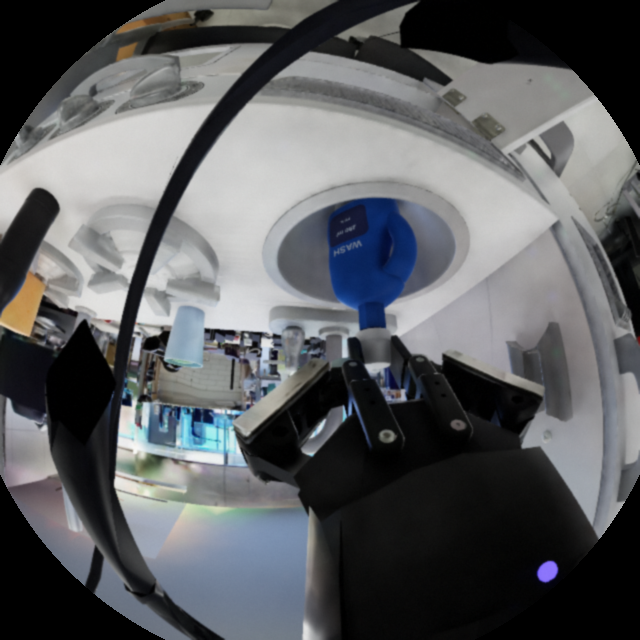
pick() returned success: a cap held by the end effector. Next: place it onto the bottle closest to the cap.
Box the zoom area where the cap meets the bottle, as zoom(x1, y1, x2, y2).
zoom(320, 300, 420, 400)
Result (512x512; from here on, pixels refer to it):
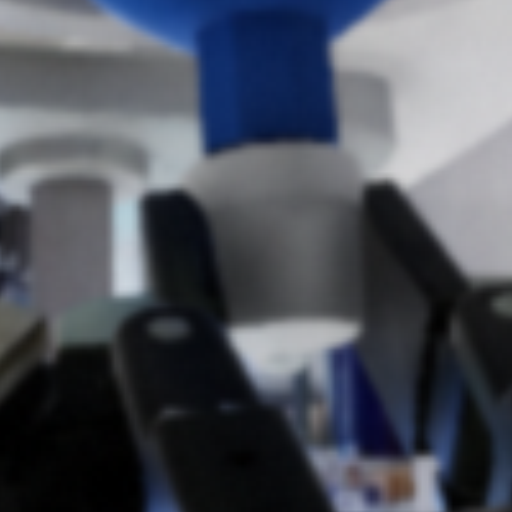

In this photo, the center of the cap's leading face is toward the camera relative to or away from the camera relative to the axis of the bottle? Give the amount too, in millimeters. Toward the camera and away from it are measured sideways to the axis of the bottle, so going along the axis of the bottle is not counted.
Unclear from this view: somewhere between 9.0 mm toward and 1.0 mm away. A closer look or another angle would help.
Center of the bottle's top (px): (271, 157)
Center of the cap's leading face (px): (270, 175)
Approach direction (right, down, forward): [0.00, -0.93, 0.36]
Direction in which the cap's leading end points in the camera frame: [-0.01, -0.92, 0.40]
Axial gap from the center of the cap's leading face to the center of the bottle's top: 3.3 mm
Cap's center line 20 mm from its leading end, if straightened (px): (280, 319)
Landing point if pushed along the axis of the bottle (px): (268, 152)
